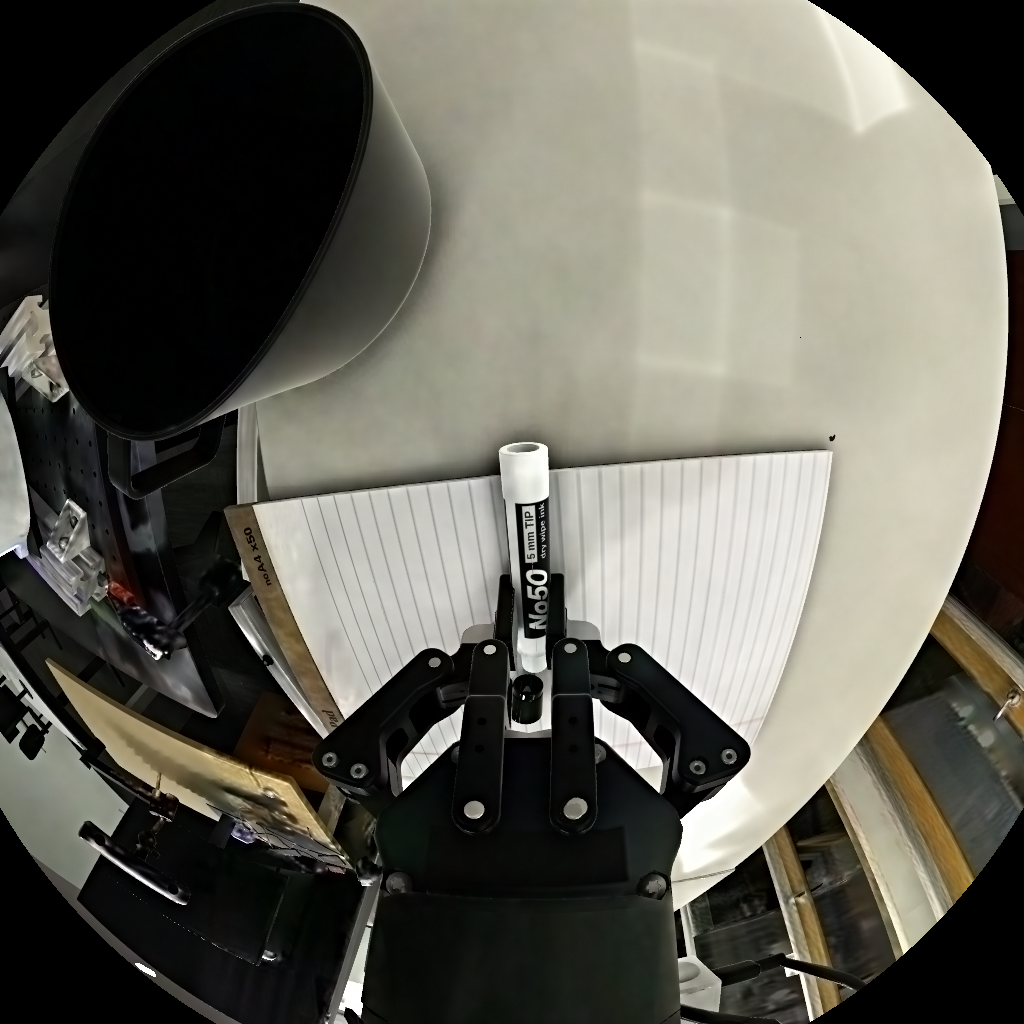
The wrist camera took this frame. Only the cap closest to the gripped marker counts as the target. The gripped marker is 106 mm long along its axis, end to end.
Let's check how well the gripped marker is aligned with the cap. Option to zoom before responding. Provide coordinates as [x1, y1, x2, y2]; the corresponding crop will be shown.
[460, 580, 590, 710]
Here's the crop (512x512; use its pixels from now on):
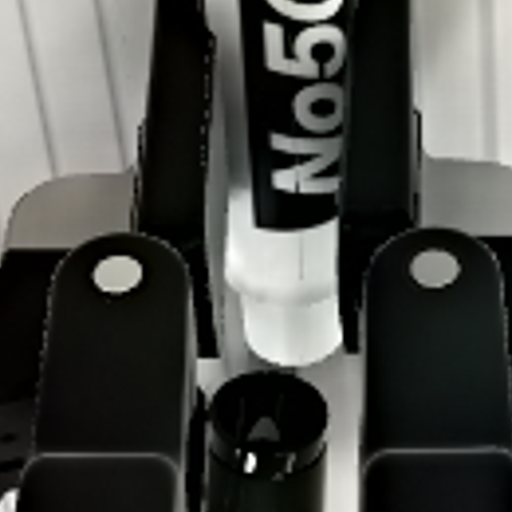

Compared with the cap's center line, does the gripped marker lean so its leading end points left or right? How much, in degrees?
6 deg right

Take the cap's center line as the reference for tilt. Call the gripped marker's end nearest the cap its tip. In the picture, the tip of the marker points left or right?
right

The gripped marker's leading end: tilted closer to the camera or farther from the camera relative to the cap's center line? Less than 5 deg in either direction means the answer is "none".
none

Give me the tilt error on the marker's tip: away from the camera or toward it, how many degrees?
Away from the camera, 2°

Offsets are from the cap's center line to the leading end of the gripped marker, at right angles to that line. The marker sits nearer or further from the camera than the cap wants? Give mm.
Further, 1.9 mm.

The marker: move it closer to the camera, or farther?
Closer

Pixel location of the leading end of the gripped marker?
(294, 330)

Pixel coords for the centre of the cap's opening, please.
(268, 410)

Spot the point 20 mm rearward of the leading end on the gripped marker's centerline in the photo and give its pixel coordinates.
(288, 211)

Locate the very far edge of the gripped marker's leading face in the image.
(297, 297)

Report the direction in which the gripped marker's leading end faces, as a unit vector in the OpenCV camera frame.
[0.07, 0.91, 0.41]

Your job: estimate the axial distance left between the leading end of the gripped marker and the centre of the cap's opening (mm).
12.9

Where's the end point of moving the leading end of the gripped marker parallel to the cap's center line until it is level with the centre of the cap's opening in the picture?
(287, 401)
